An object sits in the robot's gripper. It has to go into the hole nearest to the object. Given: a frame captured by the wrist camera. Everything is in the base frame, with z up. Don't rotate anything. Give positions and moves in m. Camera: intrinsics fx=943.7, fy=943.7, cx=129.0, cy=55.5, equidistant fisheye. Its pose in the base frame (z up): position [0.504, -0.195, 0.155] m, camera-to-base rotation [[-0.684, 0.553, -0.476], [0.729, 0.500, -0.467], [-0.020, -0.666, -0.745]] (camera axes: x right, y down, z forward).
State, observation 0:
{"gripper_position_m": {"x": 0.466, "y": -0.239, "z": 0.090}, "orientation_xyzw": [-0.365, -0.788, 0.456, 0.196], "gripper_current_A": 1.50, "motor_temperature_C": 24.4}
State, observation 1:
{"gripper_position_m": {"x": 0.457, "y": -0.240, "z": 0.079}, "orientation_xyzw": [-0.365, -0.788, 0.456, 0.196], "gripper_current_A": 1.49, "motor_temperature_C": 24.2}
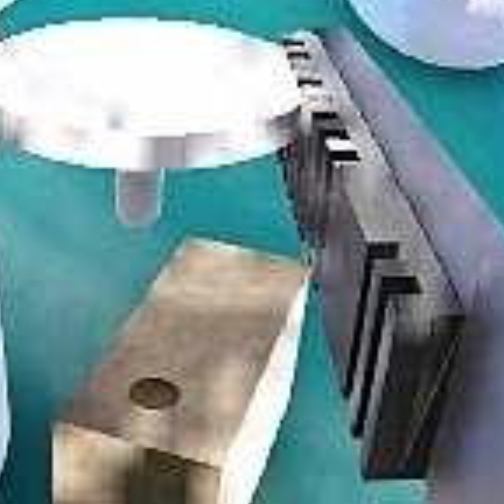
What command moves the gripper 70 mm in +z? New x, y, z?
{"x": 0.457, "y": -0.240, "z": 0.149}
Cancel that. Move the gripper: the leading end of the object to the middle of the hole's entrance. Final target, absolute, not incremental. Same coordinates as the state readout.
{"x": 0.464, "y": -0.231, "z": 0.059}
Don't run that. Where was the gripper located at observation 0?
{"x": 0.466, "y": -0.239, "z": 0.090}
